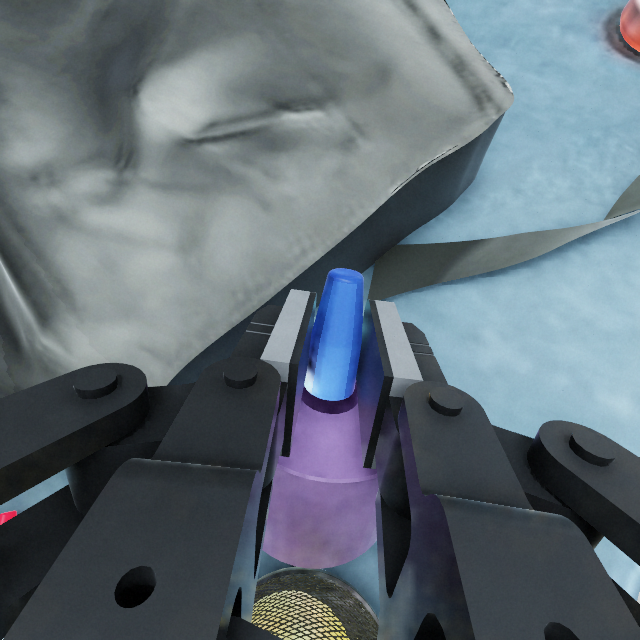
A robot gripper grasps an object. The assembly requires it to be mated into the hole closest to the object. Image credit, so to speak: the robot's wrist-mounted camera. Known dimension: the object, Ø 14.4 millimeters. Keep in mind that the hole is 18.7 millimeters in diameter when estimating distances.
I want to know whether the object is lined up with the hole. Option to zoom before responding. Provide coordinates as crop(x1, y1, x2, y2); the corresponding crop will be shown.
crop(200, 240, 440, 480)
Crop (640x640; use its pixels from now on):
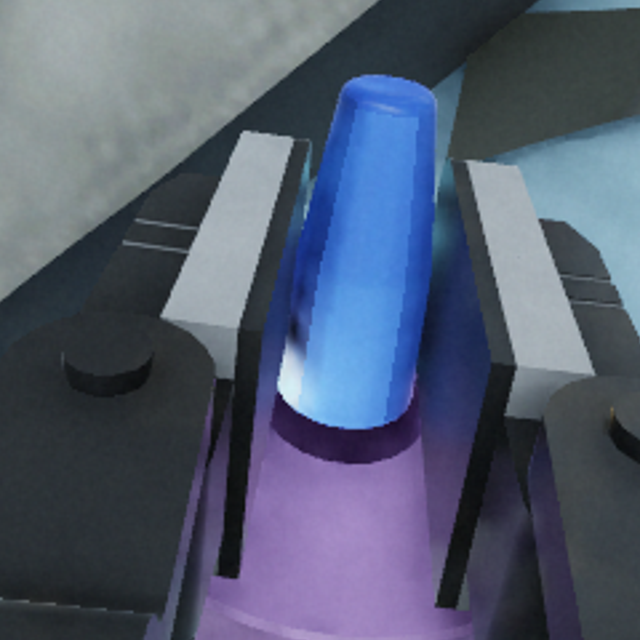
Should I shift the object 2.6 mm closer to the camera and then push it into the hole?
No. That move goes the wrong way. Swing the object's back end 8.4° closer to the camera, pivoting on its leading end. Shift the object 2.6 mm farther from the camera. Then slide it straight in.
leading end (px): (344, 388)
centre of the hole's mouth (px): (344, 398)
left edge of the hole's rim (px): (261, 383)
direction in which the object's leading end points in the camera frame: [-0.12, 0.90, 0.41]
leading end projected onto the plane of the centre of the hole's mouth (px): (339, 415)
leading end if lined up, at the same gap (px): (348, 372)
